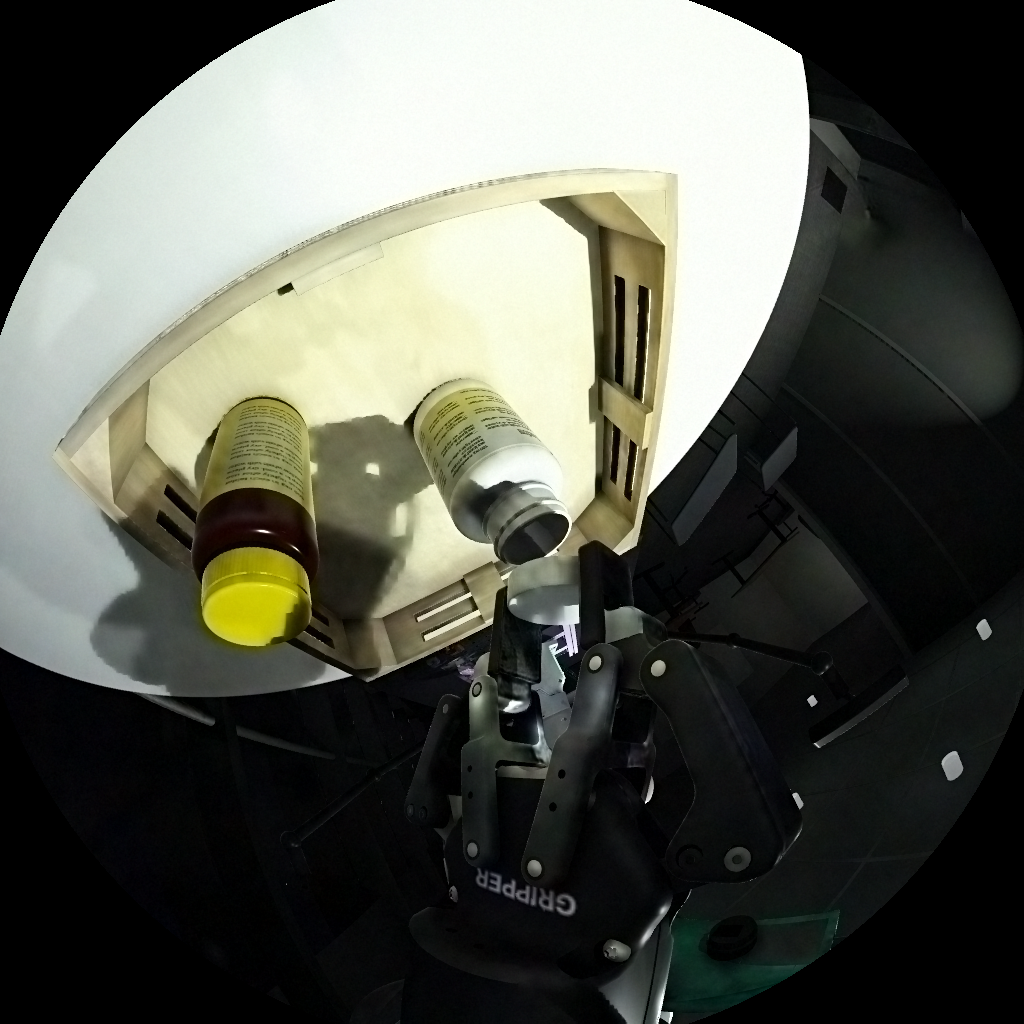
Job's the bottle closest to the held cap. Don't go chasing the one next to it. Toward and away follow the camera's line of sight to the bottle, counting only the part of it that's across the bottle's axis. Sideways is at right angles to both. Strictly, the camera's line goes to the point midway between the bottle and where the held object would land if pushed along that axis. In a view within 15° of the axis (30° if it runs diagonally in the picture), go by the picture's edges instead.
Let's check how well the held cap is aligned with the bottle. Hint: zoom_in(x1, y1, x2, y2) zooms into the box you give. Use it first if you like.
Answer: zoom_in(400, 440, 640, 680)
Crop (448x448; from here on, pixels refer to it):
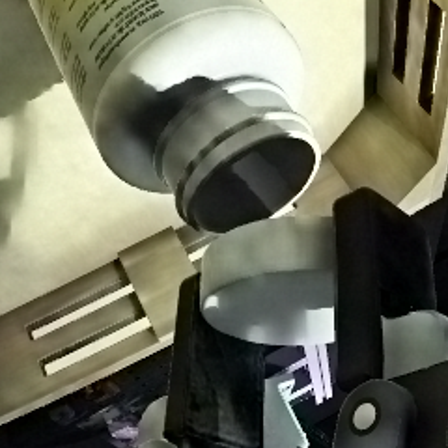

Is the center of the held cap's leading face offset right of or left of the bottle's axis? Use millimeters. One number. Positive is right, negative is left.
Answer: -1

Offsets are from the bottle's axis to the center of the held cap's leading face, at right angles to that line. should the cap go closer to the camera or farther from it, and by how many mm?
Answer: farther from the camera, 5 mm

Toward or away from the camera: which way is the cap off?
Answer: Toward the camera

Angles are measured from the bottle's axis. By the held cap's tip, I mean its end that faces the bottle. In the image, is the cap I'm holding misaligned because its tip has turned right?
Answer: Yes

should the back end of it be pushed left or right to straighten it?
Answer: right

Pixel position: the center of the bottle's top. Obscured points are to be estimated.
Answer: (256, 187)

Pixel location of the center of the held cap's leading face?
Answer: (299, 263)

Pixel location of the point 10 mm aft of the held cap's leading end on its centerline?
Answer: (301, 308)

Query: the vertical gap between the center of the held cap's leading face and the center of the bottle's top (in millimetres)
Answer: 24 mm

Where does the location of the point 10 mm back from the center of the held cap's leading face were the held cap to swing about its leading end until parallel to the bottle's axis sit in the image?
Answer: (324, 301)

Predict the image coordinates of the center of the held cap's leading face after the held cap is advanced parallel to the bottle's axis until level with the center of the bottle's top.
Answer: (246, 181)
